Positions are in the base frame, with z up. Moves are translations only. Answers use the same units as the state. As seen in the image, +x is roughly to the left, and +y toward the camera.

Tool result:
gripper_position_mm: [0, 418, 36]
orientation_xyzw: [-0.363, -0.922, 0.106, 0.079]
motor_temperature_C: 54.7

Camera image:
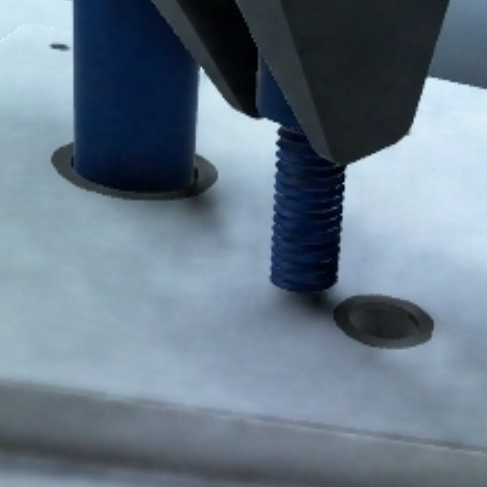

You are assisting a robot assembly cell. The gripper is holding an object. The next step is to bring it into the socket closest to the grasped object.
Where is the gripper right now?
[0, 418, 36]
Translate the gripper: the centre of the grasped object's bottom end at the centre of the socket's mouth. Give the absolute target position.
[-11, 421, 34]
